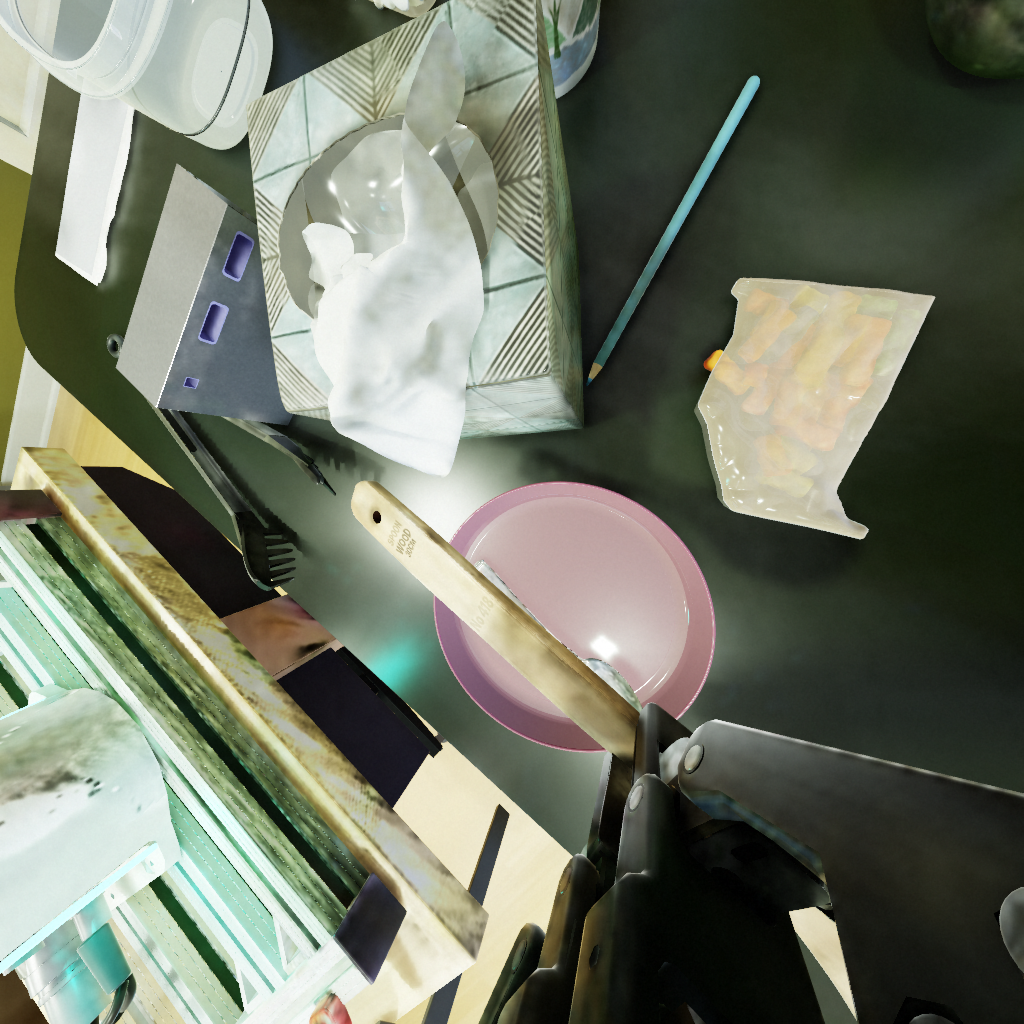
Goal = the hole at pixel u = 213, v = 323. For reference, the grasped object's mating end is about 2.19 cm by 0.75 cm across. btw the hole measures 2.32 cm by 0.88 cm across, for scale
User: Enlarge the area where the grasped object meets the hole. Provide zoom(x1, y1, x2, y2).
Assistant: zoom(0, 150, 510, 660)
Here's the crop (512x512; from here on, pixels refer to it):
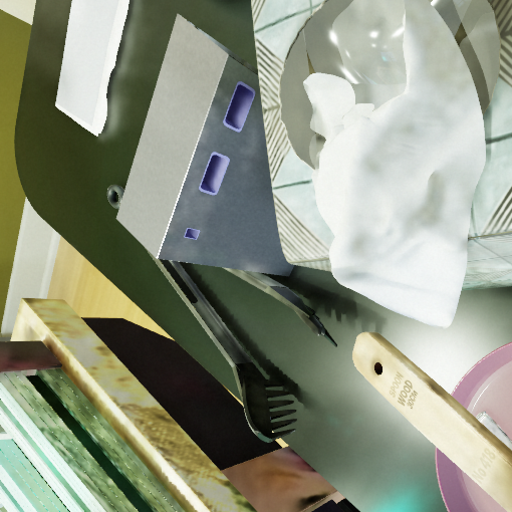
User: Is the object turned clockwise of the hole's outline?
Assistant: No.
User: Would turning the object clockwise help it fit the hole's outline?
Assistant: Yes.
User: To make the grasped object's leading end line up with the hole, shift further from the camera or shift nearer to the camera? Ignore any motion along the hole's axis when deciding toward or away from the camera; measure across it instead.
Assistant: further
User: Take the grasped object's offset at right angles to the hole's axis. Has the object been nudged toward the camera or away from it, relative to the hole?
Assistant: Toward it
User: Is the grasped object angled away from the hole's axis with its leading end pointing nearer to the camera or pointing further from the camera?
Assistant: further
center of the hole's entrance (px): [214, 174]
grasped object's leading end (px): [359, 343]
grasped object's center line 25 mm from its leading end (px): [389, 371]
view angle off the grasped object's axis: 46°
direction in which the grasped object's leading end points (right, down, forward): [-0.74, -0.54, 0.39]
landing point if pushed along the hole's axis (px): [172, 169]
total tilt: 15°
